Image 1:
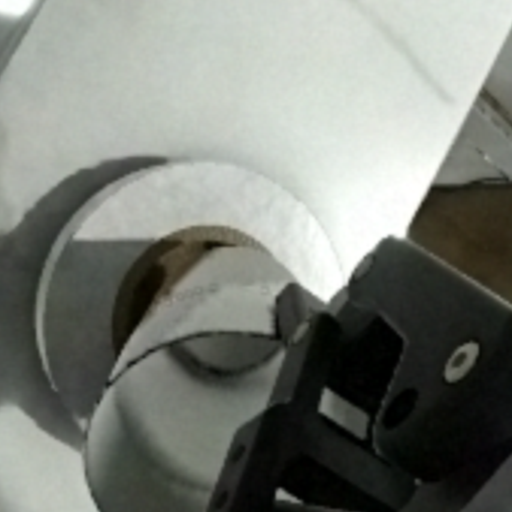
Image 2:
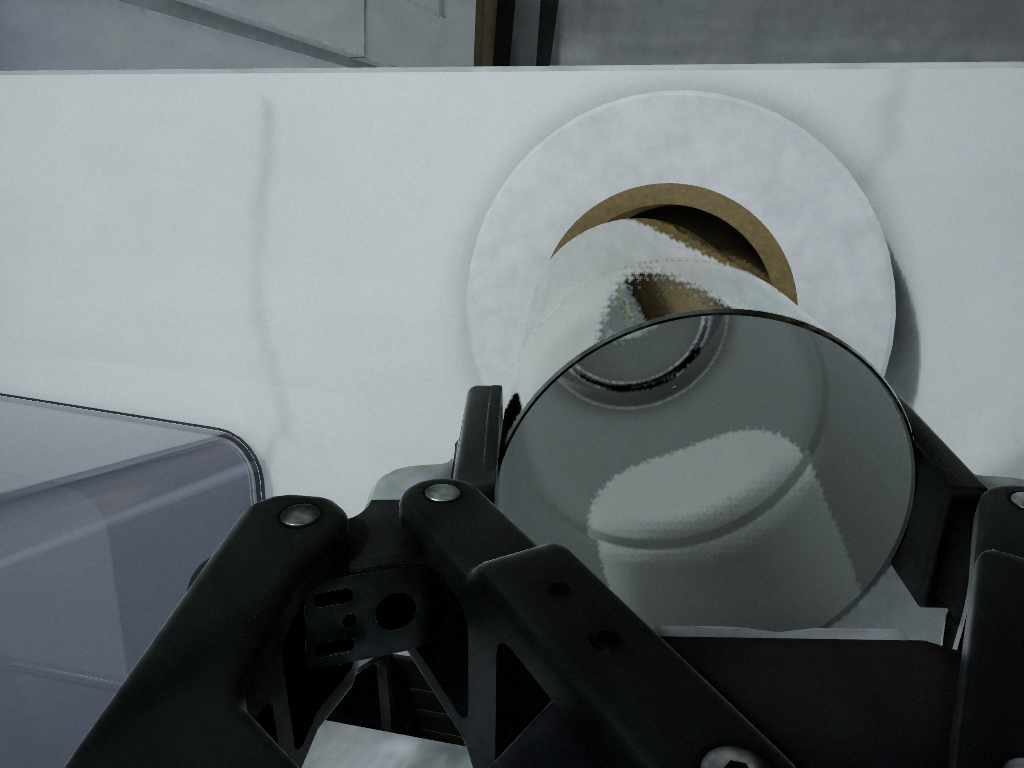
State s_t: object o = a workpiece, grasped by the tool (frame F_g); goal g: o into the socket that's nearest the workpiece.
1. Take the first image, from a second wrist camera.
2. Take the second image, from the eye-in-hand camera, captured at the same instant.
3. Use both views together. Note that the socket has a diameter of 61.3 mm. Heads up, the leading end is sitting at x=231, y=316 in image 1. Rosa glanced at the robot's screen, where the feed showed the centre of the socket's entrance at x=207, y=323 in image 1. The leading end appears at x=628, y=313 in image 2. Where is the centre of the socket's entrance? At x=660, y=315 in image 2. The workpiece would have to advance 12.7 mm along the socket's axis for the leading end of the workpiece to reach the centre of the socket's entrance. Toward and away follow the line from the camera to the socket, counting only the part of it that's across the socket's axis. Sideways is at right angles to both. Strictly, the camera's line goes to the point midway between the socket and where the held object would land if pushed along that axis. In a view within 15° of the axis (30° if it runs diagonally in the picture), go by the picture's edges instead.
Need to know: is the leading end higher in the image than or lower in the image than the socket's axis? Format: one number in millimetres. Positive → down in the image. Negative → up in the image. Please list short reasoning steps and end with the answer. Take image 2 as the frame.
Leading end at x=628, y=313, socket at x=660, y=315
Gap along the axis ≈ 12.7 mm
Pushed straight in, it lands at x=639, y=308
Its miss has a component of 5.5 px up in the image
Scale that way ≈ 3.58 px/mm
Offset = 5.5 / 3.58 = 1.5 mm
Answer: -1.5
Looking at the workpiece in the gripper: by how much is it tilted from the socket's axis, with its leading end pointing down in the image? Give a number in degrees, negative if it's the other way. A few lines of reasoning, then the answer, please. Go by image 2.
Leading end at x=628, y=313
50 mm back along its center line: x=656, y=387
If it were straight, that would be at x=569, y=337
The difference has a component of 47.3 px down in the image
At about 4.63 px/mm, that's 47.3 / 4.63 = 10.2 mm
Its rear end leans asin(10.2 / 50) = 12° that way, so its leading end points up in the image
Answer: -12
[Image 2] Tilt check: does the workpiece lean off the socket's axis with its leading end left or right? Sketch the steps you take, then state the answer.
Leading end at x=628, y=313
50 mm back along its center line: x=656, y=387
If it were straight, that would be at x=569, y=337
The difference has a component of 83.1 px right
At about 4.57 px/mm, that's 83.1 / 4.57 = 18.2 mm
Its rear end leans asin(18.2 / 50) = 21° that way, so its leading end points left
Answer: Left
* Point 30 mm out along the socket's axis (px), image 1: x=238, y=338
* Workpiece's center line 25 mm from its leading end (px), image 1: x=231, y=345
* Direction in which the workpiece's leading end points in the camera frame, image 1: [-0.03, -0.26, 0.96]
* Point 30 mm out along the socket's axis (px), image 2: x=634, y=328
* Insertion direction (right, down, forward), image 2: [0.38, -0.18, 0.91]
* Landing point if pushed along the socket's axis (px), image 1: x=218, y=311
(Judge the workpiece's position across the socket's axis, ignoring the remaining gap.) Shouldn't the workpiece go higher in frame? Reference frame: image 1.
No
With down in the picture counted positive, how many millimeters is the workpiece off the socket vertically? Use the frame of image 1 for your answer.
-5.8 mm
